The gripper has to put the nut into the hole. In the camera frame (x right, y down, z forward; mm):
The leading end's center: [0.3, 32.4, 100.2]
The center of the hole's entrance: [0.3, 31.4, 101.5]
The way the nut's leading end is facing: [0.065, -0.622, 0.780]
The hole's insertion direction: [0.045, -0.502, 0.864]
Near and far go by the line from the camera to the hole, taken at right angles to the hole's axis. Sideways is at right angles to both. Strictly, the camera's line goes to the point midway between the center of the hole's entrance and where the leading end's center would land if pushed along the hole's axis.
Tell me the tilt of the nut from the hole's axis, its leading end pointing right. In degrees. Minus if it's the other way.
0.9

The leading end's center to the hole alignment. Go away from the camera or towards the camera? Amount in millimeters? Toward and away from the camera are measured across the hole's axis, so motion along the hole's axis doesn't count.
0.2 mm towards

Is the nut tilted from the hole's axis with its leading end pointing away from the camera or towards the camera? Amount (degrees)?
8.4° towards
